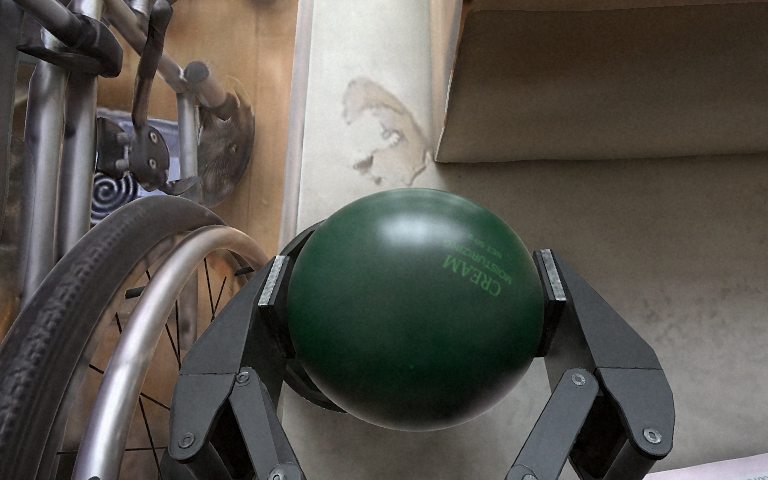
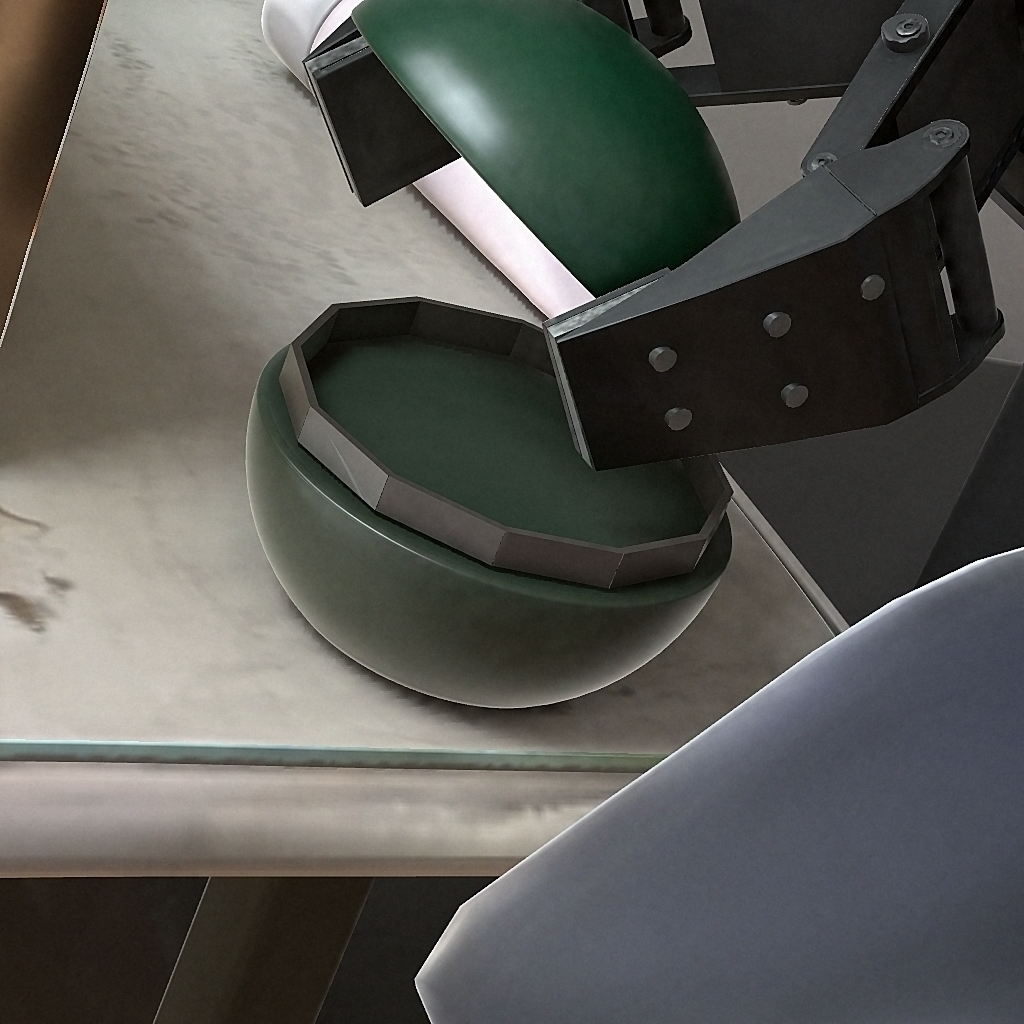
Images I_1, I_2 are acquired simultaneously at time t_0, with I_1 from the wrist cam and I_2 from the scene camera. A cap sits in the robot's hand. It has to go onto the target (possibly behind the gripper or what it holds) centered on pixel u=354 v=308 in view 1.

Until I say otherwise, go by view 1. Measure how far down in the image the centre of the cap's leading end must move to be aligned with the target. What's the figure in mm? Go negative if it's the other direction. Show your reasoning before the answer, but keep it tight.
Leading end at (412, 309), target at (354, 308)
Gap along the axis ≈ 25.8 mm
Pushed straight on, it lands at (412, 312)
Its miss has a component of 4.4 px down in the image
Scale that way ≈ 2.79 px/mm
Offset = 4.4 / 2.79 = 1.6 mm
Final answer: -1.6

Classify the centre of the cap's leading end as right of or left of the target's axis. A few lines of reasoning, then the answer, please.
Leading end at (412, 309), target at (354, 308)
Gap along the axis ≈ 25.8 mm
Pushed straight on, it lands at (412, 312)
Its miss has a component of 57.4 px right
Scale that way ≈ 2.75 px/mm
Offset = 57.4 / 2.75 = 20.9 mm
Final answer: Right

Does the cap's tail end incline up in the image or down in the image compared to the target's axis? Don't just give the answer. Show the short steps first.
Leading end at (412, 309)
20 mm back along its center line: (411, 345)
If it were straight, that would be at (413, 305)
The difference has a component of 39.9 px down in the image
At about 3.9 px/mm, that's 39.9 / 3.9 = 10.2 mm
Its tail end leans asin(10.2 / 20) = 31° that way, so its leading end points up in the image
Final answer: Down

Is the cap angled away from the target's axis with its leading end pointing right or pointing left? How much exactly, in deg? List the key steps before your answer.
Leading end at (412, 309)
20 mm back along its center line: (411, 345)
If it were straight, that would be at (413, 305)
The difference has a component of 2.3 px left
At about 3.84 px/mm, that's 2.3 / 3.84 = 0.6 mm
Its tail end leans asin(0.6 / 20) = 2° that way, so its leading end points right
Final answer: Right, 2°
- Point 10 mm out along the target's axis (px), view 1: (351, 306)
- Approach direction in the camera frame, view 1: [0.06, 0.20, 0.98]
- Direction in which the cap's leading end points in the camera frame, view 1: [0.08, -0.33, 0.94]
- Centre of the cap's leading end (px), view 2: (521, 200)
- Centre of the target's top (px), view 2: (514, 418)
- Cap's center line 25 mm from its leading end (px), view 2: (643, 86)
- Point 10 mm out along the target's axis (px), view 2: (537, 361)
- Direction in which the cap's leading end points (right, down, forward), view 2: [-0.73, 0.67, 0.14]
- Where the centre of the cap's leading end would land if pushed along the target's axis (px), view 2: (465, 345)

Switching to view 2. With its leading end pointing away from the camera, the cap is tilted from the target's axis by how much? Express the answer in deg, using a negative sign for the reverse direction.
-18

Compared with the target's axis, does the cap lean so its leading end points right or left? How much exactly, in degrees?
Left, 26°

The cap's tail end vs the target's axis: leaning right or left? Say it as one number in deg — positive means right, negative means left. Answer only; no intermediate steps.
26
